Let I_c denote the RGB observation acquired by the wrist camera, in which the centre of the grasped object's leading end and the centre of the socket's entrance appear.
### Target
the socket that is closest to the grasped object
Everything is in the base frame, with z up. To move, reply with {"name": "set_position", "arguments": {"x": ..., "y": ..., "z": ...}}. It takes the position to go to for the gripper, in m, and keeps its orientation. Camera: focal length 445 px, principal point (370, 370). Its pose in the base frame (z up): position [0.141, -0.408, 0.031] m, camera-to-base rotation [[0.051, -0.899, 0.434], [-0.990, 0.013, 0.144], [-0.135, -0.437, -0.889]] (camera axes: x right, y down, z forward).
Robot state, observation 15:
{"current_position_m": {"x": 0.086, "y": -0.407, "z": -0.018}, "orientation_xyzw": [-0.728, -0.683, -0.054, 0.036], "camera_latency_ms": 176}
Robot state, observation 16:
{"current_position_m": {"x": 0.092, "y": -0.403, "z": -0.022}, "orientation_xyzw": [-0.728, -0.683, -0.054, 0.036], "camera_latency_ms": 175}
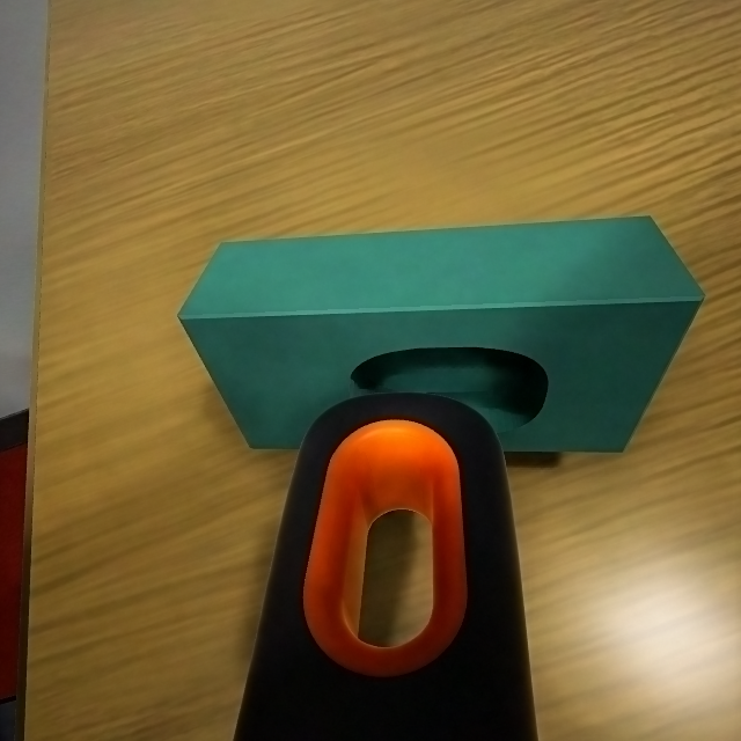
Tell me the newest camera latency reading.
175 ms
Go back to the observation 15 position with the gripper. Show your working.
Now at {"x": 0.092, "y": -0.403, "z": -0.022}
Move by {"x": -0.006, "y": -0.004, "z": 0.004}
x: 0.092 - 0.006 = 0.086
y: -0.403 - 0.004 = -0.407
z: -0.022 + 0.004 = -0.018
So: {"name": "set_position", "arguments": {"x": 0.086, "y": -0.407, "z": -0.018}}
